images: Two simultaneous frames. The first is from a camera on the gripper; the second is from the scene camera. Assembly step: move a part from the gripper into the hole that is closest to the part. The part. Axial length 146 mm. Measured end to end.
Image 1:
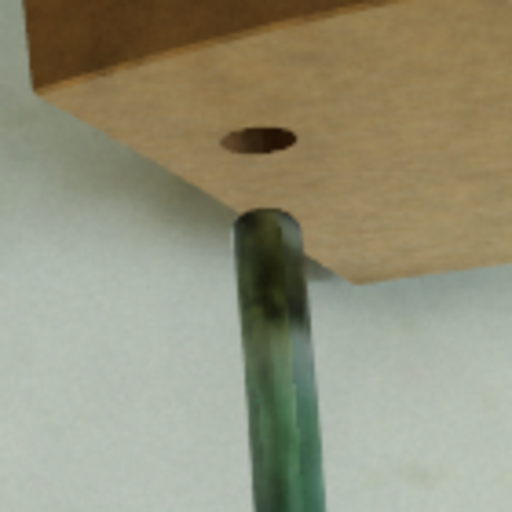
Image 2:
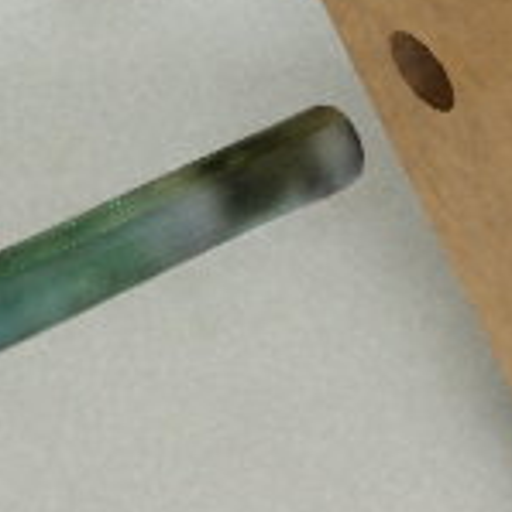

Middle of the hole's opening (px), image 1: (258, 140)
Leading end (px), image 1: (265, 220)
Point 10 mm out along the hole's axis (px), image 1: (267, 215)
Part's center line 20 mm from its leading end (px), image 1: (277, 364)
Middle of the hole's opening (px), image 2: (421, 71)
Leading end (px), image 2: (344, 140)
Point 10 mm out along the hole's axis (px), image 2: (343, 127)
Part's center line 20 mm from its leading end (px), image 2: (171, 221)
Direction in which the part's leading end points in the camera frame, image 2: [0.75, -0.37, 0.55]
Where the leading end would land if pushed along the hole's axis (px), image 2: (422, 84)
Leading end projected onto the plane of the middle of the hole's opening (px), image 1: (256, 146)

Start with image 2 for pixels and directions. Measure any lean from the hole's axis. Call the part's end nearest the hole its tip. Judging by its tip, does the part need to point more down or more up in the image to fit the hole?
up

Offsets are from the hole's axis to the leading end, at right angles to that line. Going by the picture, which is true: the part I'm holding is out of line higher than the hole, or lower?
lower

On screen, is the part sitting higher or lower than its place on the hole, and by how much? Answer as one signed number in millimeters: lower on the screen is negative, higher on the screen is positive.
-1.0 mm

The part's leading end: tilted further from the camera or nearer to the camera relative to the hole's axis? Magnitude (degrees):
Further, 8°

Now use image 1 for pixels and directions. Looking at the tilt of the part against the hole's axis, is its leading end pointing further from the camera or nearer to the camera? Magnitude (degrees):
Further, 12°

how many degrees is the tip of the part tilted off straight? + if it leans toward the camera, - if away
-12°

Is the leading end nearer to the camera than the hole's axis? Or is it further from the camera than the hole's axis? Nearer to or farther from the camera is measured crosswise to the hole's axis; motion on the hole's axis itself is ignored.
Further
